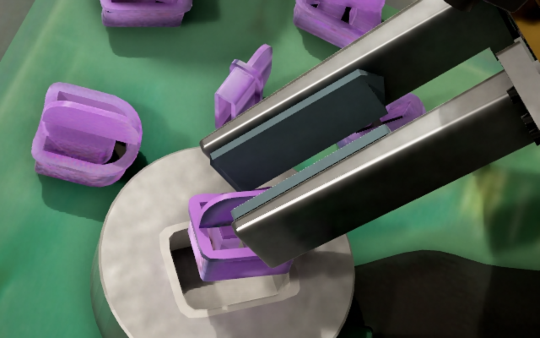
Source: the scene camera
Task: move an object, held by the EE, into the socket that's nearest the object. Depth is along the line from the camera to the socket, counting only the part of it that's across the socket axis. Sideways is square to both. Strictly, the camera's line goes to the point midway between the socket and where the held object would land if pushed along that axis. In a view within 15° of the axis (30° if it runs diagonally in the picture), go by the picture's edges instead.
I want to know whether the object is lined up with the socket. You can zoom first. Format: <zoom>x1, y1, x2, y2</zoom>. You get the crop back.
<zoom>110, 118, 330, 338</zoom>
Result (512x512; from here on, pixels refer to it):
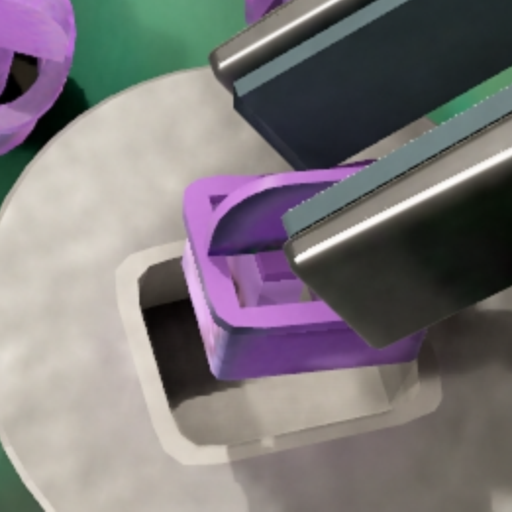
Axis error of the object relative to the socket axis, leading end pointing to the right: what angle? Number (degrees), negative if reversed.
7
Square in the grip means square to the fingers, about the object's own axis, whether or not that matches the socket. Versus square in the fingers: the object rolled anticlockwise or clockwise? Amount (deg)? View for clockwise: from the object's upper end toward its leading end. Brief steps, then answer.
Across its leading end, its midline runs from (195, 314) to (400, 295)
Square in the fingers, that would run from (197, 321) to (397, 288)
So it's rolled about 4° clockwise
Final answer: Clockwise, 4°
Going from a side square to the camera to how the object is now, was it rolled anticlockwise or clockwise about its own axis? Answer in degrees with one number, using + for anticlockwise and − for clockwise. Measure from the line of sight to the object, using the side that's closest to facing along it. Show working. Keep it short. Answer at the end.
Across its leading end, its midline runs from (195, 314) to (400, 295)
Square to the camera, that would run from (196, 274) to (401, 334)
So it's rolled about 27° anticlockwise
Final answer: 27
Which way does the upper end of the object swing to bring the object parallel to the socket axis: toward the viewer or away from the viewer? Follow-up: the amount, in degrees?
Toward, 12°
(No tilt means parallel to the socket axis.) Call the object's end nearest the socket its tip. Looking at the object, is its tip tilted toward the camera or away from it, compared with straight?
toward
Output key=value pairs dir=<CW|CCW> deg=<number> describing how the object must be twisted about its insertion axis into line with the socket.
dir=CCW deg=5
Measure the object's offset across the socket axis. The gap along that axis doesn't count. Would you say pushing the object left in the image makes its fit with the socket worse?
No
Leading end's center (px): (298, 304)
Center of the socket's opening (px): (278, 331)
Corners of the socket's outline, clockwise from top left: (126, 262), (369, 215), (430, 401), (183, 455)
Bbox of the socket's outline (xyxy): [126, 215, 430, 455]
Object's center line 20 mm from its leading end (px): (331, 192)
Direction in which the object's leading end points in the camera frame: [-0.19, 0.64, 0.74]
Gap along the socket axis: 8.0 mm
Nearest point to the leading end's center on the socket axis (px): (292, 304)
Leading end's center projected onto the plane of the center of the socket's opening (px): (284, 332)
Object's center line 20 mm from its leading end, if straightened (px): (336, 230)
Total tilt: 14°
